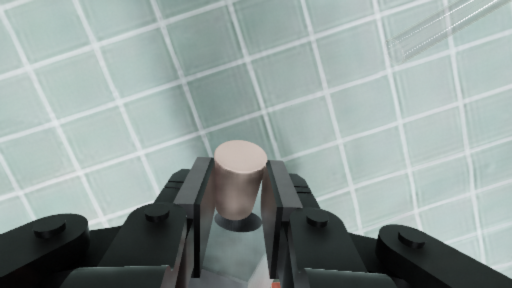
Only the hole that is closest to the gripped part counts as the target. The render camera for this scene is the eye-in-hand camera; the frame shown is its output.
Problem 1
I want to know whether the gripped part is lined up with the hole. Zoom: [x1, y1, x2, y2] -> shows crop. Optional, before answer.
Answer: [130, 88, 330, 288]
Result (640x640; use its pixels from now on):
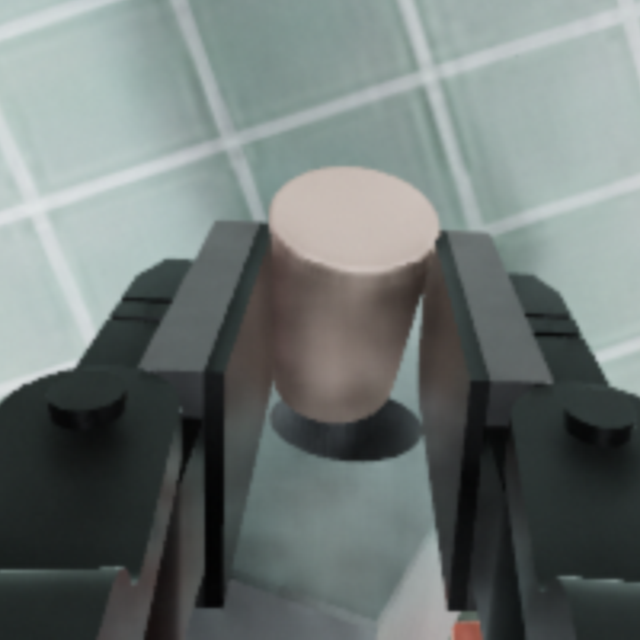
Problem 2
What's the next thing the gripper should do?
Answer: Swing the gripped part's rear end 24° farther from the camera, pivoting on its leading end. Move the gripped part 2.6 mm right and 7.0 mm farther from the camera. Then guide it straight in.
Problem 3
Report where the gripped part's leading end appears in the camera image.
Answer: (333, 375)
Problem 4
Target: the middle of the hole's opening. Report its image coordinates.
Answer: (346, 421)
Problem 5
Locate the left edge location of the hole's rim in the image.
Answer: (270, 412)
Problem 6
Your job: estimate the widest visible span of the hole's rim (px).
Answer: 153 px
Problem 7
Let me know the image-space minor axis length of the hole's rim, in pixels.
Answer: 73 px
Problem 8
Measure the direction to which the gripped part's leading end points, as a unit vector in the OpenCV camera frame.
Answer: [-0.14, 0.81, 0.58]
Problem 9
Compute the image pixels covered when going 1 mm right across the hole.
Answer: 7.1
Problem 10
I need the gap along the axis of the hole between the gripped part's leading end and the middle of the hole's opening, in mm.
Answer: 9.8 mm
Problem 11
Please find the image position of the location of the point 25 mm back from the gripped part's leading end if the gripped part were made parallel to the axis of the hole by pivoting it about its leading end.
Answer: (356, 189)
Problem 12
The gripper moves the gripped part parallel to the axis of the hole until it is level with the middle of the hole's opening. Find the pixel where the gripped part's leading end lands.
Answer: (324, 444)
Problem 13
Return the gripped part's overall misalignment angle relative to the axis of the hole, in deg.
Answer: 24°
